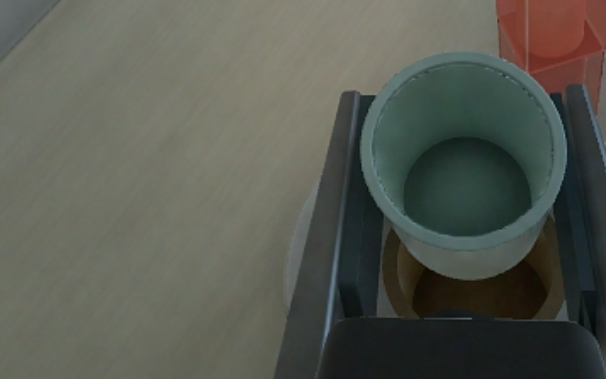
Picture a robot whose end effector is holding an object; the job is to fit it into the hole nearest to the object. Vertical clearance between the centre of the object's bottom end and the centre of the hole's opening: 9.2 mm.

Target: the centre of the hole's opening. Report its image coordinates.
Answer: (473, 261)
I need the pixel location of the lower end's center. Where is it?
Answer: (466, 202)
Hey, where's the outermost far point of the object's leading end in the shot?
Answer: (456, 129)
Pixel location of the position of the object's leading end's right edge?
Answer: (543, 193)
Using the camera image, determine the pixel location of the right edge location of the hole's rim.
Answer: (551, 253)
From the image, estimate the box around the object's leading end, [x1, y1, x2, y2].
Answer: [391, 128, 544, 281]
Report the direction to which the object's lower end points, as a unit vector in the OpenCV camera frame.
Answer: [0.16, 0.38, 0.91]
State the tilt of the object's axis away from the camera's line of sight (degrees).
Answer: 11 deg
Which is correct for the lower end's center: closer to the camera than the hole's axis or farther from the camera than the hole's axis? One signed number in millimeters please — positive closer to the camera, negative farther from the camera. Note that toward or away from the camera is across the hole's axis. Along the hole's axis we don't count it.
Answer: -10
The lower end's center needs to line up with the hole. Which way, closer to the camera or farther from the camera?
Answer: Closer
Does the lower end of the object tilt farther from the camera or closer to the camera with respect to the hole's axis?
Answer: Farther
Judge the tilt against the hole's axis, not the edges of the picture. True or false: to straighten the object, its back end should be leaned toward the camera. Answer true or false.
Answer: false
